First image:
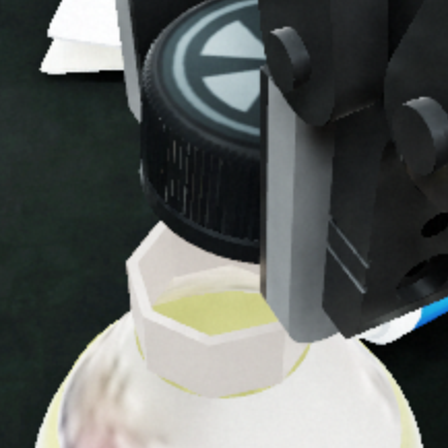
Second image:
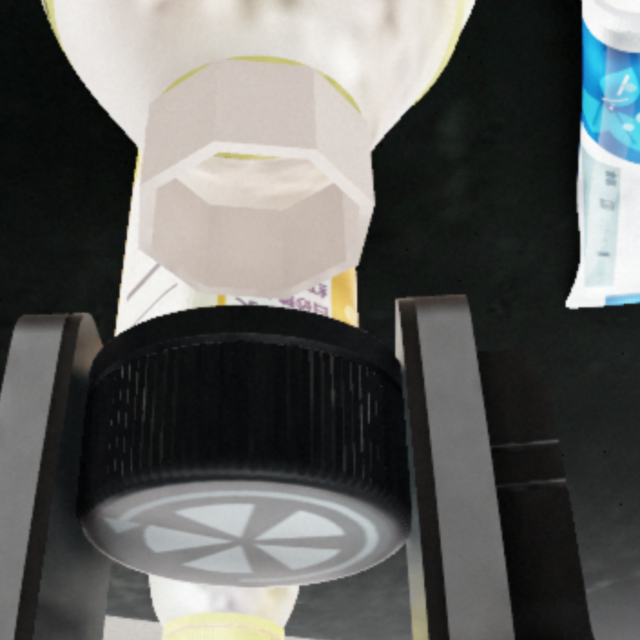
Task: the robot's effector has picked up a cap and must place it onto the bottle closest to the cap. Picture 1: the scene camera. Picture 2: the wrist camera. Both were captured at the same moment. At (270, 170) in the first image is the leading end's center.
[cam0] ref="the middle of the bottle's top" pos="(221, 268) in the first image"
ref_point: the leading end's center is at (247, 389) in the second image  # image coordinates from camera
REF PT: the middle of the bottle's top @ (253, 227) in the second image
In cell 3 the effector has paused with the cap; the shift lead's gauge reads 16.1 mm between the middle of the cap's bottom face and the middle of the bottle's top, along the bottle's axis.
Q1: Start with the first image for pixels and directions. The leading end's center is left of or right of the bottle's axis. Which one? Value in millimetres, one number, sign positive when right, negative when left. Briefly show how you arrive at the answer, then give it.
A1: Leading end at (270, 170), bottle at (221, 268)
Gap along the axis ≈ 16.1 mm
Pushed straight on, it lands at (265, 256)
Its miss has a component of 43.7 px right
Scale that way ≈ 7.62 px/mm
Offset = 43.7 / 7.62 = 5.7 mm
So: 5.7
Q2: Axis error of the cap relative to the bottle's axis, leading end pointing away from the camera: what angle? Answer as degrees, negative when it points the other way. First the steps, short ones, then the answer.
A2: Leading end at (270, 170)
10 mm back along its center line: (279, 106)
If it were straight, that would be at (273, 108)
The difference has a component of 2.0 px away from the camera
At about 5.92 px/mm, that's 2.0 / 5.92 = 0.3 mm
Its tail end leans asin(0.3 / 10) = 2° that way, so its leading end points toward the camera
So: -2
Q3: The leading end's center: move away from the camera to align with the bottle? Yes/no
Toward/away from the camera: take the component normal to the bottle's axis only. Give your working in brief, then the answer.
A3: The first image: leading end at (270, 170), bottle at (221, 268)
The second image: leading end at (247, 389), bottle at (253, 227)
Let g be the gap along the axis, d the offset away from the first image's camera, and s the offset to the right in the first image
s ≈ 5.7 mm
In the first image it looks 11.8 mm out along the axis: 0.64 g + 0.76 d - 0.02 s = 11.8
In the second image it looks -0.2 mm across the axis (right is positive): 0.93 d - 0.37 s = -0.2
Solving: g = 16.2 mm, d = 2.1 mm
So: No
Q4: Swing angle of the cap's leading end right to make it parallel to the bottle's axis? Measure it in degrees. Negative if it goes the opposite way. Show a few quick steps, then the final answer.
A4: Leading end at (270, 170)
10 mm back along its center line: (279, 106)
If it were straight, that would be at (273, 108)
The difference has a component of 5.9 px right
At about 8.97 px/mm, that's 5.9 / 8.97 = 0.7 mm
Its tail end leans asin(0.7 / 10) = 4° that way, so its leading end points left
So: 4
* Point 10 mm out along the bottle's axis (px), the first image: (221, 217)
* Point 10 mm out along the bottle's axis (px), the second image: (251, 303)
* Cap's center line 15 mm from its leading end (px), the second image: (244, 530)
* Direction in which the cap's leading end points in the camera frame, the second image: [0.01, -0.80, 0.61]
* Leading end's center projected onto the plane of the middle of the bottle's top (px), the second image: (251, 264)
